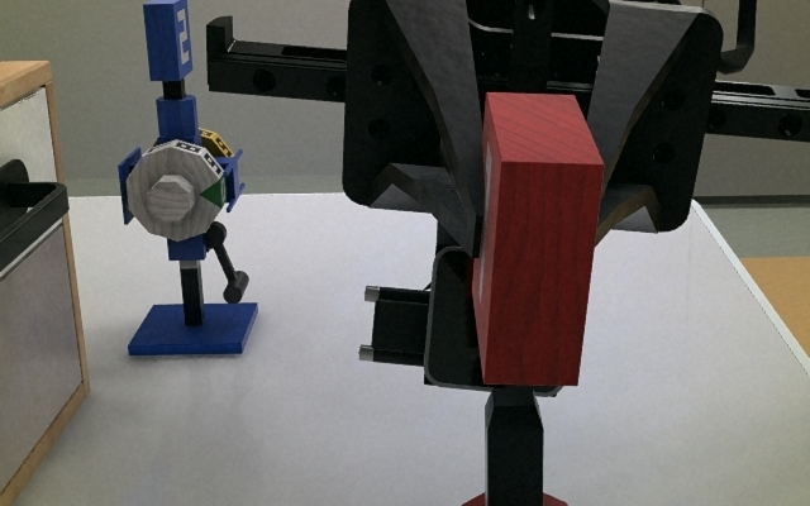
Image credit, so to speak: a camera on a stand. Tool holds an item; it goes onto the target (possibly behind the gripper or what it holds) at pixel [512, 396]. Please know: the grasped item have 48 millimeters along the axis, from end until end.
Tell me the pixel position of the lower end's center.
(521, 335)

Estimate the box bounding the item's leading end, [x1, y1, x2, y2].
[471, 290, 578, 387]

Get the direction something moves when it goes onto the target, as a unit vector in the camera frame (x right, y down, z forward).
[0.03, 0.95, 0.32]

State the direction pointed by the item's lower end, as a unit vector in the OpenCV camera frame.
[-0.04, 0.90, 0.44]

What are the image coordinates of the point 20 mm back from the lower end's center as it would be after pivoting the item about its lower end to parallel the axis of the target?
(521, 247)

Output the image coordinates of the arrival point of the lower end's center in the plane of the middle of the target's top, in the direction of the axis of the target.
(521, 386)

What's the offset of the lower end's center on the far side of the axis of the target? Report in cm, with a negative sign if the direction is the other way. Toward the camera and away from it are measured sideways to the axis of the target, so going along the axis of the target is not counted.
+0.53

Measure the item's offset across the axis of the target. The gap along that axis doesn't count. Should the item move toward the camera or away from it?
toward

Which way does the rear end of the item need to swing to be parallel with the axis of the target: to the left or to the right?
Left

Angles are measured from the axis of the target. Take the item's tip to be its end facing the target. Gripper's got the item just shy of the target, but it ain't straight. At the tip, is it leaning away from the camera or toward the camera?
Away

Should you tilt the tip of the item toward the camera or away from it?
toward

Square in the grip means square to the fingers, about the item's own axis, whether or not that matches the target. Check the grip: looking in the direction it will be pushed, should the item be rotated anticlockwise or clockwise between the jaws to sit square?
It should be rotated clockwise between the jaws.

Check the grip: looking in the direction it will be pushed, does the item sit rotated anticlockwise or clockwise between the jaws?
It sits rotated anticlockwise between the jaws.

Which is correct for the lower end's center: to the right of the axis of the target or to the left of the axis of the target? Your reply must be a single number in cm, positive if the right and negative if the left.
+0.17

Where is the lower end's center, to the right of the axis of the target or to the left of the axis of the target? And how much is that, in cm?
0.17 cm right

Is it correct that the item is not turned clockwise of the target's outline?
Yes

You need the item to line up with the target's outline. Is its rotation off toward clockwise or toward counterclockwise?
It's off toward counterclockwise.
